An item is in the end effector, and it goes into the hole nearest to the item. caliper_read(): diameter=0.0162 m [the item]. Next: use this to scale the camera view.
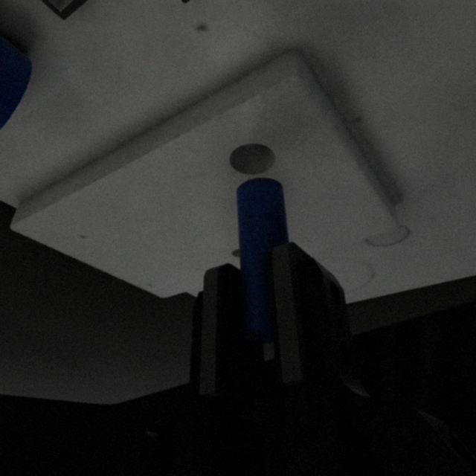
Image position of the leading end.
(259, 189)
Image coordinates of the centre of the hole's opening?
(252, 160)
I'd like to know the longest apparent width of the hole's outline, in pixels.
46 px
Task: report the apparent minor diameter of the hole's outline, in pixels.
30 px
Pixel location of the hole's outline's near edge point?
(251, 144)
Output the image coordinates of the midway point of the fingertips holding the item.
(264, 288)
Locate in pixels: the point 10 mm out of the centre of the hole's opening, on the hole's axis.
(253, 181)
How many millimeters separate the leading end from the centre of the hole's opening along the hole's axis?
15.7 mm
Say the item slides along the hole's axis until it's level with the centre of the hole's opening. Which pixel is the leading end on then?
(258, 154)
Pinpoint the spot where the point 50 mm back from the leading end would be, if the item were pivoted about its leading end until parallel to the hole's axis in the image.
(265, 330)
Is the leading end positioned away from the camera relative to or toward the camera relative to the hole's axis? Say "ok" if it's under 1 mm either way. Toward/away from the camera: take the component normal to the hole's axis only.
Toward
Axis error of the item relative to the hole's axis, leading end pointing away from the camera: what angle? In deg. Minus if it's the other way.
-1
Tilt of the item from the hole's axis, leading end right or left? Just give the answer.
Left
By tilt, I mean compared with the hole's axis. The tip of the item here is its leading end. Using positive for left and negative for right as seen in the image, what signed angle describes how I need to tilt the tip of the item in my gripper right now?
-2°
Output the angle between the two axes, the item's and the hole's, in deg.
2°
